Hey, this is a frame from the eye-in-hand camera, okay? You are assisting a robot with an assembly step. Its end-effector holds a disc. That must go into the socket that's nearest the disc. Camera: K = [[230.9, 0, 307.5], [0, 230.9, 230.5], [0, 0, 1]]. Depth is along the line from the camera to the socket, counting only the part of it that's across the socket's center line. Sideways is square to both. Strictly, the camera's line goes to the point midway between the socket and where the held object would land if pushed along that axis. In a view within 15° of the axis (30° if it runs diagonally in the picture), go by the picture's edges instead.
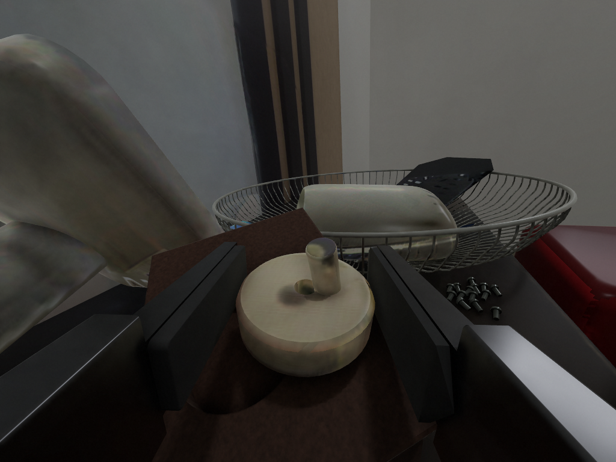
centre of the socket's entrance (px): (238, 337)
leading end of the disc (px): (305, 316)
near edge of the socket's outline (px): (257, 402)
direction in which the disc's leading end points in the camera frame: [-0.01, 0.89, 0.45]
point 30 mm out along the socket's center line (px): (204, 285)
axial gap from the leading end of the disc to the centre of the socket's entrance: 7.3 mm
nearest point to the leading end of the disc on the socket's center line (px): (231, 327)
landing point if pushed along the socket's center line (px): (307, 326)

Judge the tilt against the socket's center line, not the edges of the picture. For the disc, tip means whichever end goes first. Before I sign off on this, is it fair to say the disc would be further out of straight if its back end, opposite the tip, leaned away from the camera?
Yes

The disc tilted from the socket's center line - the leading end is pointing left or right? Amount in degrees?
left, 12.0 deg

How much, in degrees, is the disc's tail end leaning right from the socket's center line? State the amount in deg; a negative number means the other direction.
12.0

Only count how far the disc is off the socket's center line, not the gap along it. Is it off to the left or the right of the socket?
right

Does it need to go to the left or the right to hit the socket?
left
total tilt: 15.7 deg
